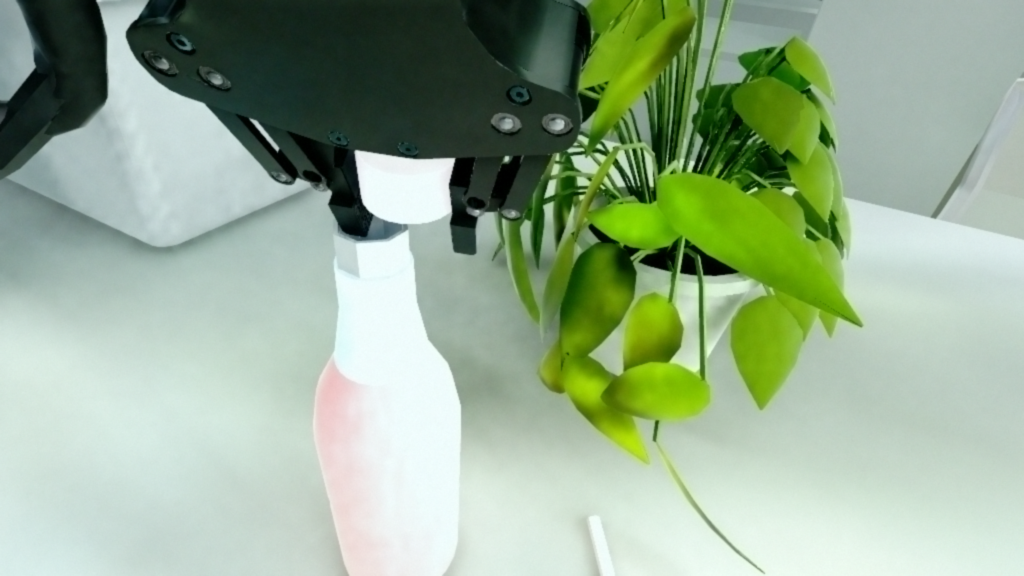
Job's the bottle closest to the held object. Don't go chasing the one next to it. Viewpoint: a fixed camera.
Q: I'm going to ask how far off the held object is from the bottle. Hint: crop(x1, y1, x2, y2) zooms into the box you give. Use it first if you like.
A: crop(220, 60, 530, 370)
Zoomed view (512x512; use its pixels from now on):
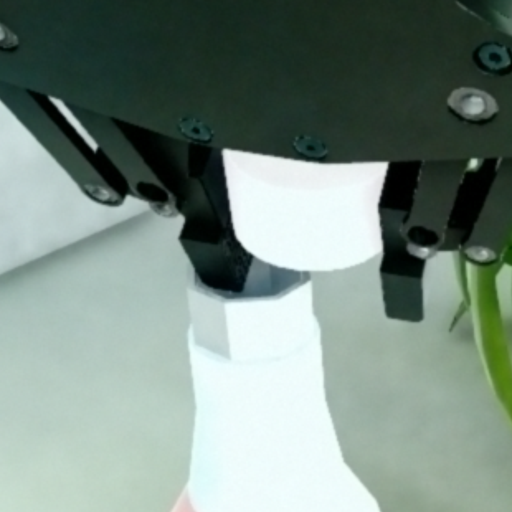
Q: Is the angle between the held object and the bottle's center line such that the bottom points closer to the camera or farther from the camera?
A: farther
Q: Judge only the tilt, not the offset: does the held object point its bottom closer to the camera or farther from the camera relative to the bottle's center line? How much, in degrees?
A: 10.5 degrees farther
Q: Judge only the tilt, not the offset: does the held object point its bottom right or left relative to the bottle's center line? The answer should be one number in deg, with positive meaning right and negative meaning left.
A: 1.1
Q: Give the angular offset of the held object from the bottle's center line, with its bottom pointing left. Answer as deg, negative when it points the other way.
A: -1.1
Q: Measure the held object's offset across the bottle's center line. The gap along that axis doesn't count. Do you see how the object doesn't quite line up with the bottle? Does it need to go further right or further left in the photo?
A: It needs to go further left.
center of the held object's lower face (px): (315, 220)
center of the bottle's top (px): (248, 271)
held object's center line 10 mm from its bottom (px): (313, 174)
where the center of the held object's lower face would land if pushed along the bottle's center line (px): (317, 275)
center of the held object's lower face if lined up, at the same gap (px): (243, 216)
